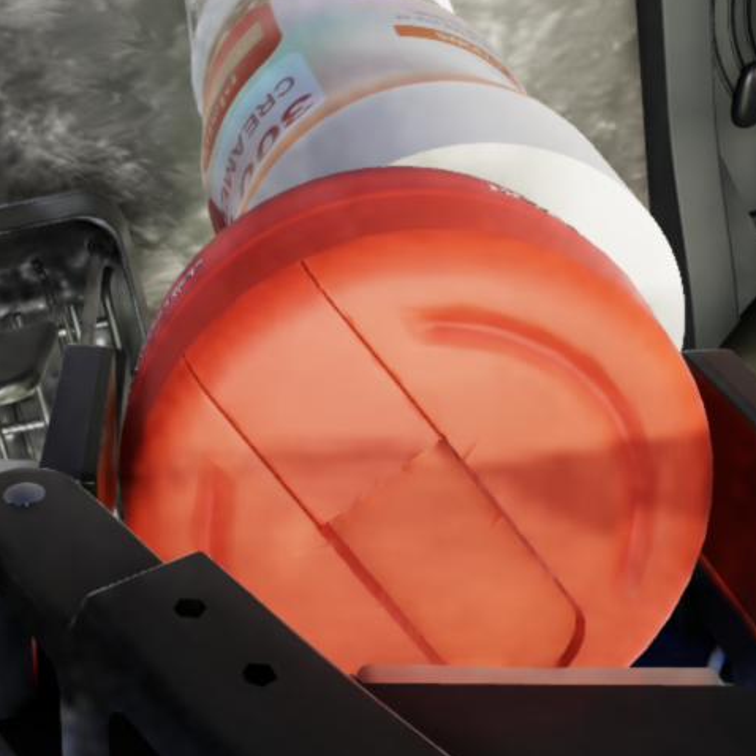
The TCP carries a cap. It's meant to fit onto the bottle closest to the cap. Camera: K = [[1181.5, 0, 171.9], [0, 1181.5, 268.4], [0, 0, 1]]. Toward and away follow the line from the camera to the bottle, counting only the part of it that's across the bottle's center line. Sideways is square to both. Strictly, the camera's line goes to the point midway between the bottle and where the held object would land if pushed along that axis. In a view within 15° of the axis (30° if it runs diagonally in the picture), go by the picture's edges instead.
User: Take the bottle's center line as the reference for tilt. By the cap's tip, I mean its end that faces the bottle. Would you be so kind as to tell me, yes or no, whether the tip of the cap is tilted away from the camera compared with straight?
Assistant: Yes
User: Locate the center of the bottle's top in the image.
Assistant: (462, 360)
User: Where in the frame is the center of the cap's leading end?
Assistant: (380, 419)
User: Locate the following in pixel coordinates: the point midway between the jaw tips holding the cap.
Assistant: (379, 386)
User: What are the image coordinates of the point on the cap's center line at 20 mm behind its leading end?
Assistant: (406, 485)
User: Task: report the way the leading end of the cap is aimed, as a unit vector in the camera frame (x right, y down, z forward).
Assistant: [0.00, -0.31, 0.95]
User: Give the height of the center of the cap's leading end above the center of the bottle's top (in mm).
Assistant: 8.1
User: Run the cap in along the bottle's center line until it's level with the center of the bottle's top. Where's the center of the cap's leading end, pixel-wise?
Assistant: (371, 391)
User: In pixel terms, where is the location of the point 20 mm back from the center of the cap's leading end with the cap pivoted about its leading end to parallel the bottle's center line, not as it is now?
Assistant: (407, 499)
